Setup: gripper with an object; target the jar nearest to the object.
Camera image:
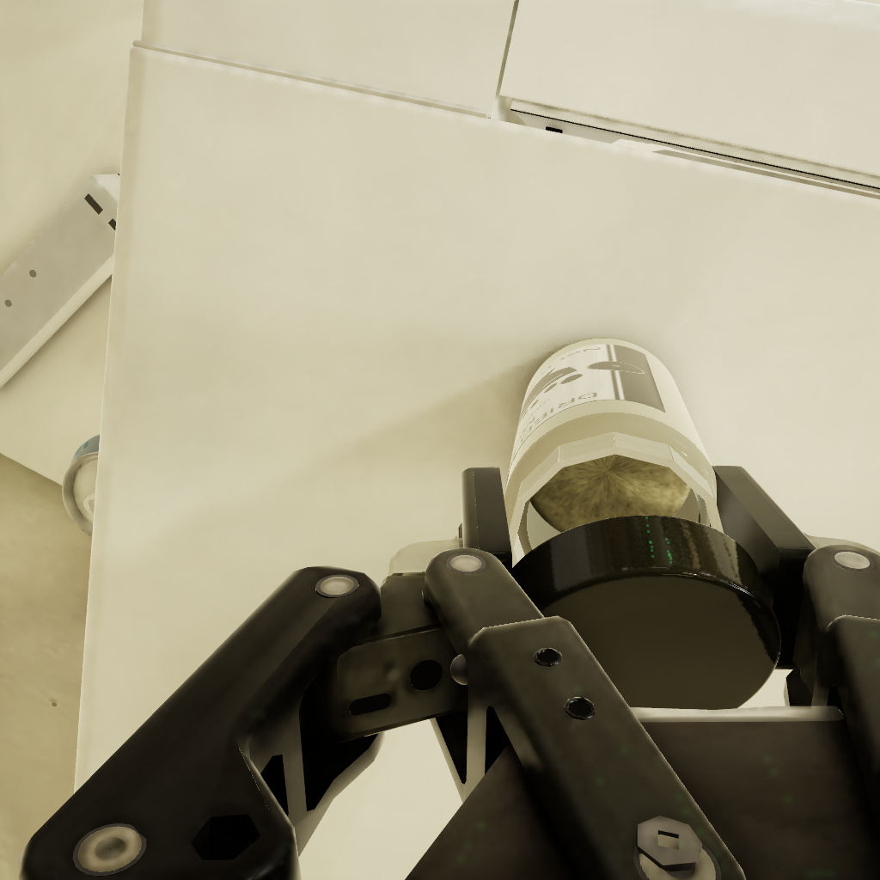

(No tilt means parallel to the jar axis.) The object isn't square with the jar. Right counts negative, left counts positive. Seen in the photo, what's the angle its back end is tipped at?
-4°
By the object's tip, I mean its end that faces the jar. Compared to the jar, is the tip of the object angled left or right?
Left.
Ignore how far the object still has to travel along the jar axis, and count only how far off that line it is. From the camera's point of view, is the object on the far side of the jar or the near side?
The far side
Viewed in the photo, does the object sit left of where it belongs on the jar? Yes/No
No
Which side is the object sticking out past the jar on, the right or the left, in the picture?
right
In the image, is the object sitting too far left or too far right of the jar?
Right
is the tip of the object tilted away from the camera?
no
